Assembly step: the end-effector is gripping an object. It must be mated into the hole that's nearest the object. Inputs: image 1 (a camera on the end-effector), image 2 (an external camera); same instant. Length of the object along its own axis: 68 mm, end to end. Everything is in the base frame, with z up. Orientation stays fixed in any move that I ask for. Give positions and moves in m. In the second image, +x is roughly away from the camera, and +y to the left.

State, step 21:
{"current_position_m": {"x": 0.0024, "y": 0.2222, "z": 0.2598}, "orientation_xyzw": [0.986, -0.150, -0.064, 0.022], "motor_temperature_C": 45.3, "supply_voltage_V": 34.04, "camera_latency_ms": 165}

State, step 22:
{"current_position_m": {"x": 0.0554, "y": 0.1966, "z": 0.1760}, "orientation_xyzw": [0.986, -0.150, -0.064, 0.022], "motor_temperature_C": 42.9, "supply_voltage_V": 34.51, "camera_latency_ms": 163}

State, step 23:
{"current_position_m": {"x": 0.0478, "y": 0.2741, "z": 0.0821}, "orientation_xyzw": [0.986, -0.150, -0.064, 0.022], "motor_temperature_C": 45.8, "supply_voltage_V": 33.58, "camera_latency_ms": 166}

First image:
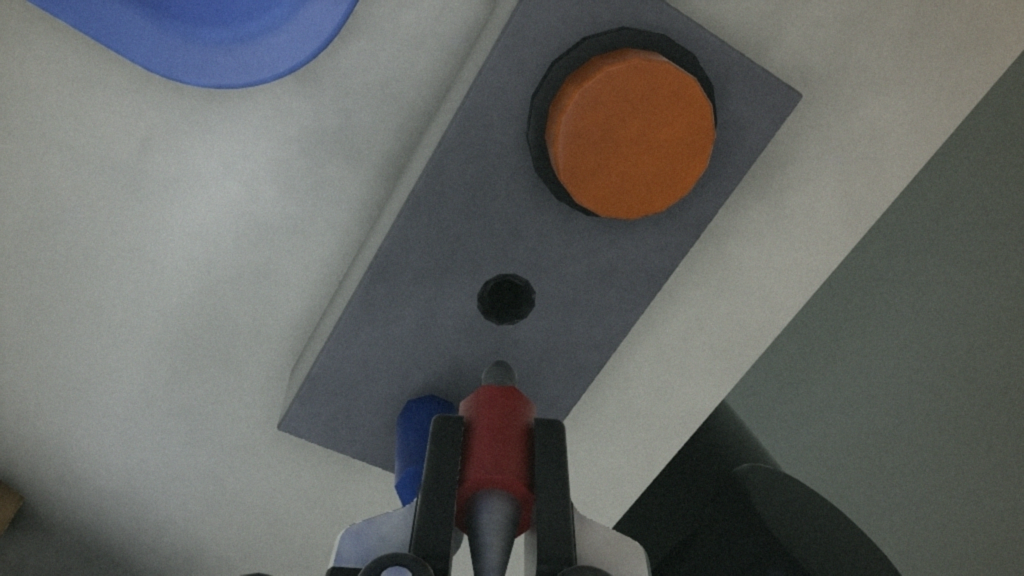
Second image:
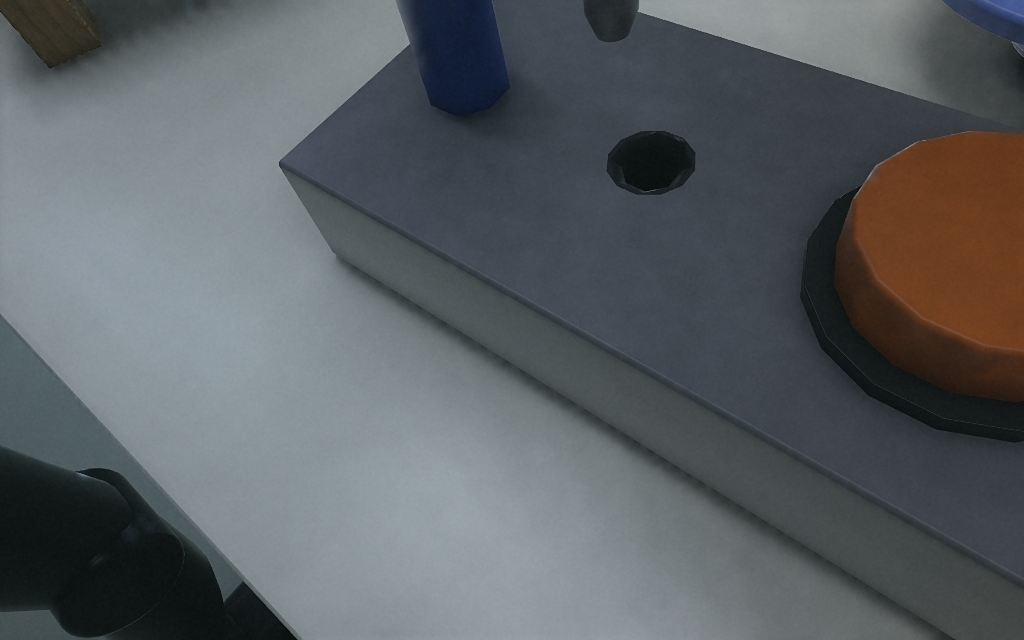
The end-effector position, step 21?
{"x": 0.0024, "y": 0.2222, "z": 0.2598}

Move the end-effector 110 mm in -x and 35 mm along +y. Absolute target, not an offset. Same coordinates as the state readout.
{"x": -0.0622, "y": 0.3091, "z": 0.0821}

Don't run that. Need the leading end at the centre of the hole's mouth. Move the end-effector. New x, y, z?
{"x": 0.0428, "y": 0.2695, "z": 0.0590}
